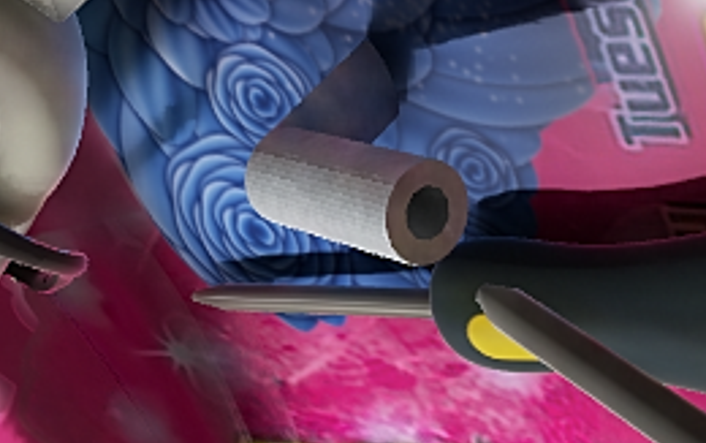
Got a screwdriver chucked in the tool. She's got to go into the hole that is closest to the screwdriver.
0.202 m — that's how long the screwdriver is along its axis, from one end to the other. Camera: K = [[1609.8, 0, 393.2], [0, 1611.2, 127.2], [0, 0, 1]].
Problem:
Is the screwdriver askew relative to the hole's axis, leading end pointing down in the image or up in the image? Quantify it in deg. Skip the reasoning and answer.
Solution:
9° up

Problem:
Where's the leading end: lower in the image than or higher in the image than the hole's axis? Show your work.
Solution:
Leading end at (485, 294), hole at (427, 212)
Gap along the axis ≈ 18.7 mm
Pushed straight in, it lands at (405, 268)
Its miss has a component of 59.7 px down in the image
Scale that way ≈ 6.52 px/mm
Offset = 59.7 / 6.52 = 9.2 mm
Answer: Lower

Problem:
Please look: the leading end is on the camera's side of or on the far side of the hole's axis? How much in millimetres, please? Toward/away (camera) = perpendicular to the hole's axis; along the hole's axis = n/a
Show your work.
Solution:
Leading end at (485, 294), hole at (427, 212)
Gap along the axis ≈ 18.7 mm
Pushed straight in, it lands at (405, 268)
Its miss has a component of 5.5 px towards the camera
Scale that way ≈ 4.96 px/mm
Offset = 5.5 / 4.96 = 1.1 mm
Answer: 1.1 mm to the camera's side

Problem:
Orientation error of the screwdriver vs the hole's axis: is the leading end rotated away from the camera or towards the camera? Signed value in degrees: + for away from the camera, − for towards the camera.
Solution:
10

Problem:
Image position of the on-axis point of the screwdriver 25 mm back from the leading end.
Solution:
(577, 356)

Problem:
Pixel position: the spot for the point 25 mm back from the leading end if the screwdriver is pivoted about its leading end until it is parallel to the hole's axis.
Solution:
(609, 333)
